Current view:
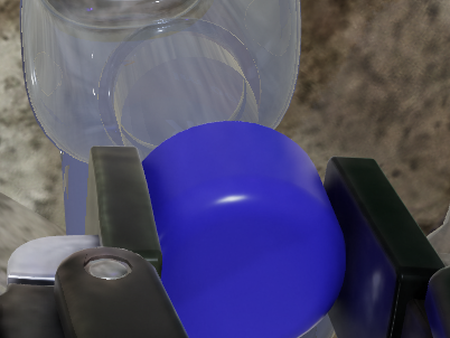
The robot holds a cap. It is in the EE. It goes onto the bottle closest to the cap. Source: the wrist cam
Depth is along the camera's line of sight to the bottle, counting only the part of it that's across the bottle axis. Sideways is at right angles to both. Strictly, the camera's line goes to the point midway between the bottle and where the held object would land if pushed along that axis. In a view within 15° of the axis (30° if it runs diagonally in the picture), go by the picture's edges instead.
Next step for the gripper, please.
Swing the cap's tail end 3.2° right and 5.6° towards the camera, pivoting on its leading end. Move the cap 0.5 mm left and 1.9 mm towards the camera. Then guide it straight on.
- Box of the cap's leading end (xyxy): [124, 119, 321, 286]
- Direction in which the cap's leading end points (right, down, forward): [0.01, -0.45, 0.89]
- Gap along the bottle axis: 31.0 mm
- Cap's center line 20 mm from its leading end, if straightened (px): (246, 270)
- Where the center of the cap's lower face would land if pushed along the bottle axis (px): (195, 130)
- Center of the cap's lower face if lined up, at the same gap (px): (216, 197)
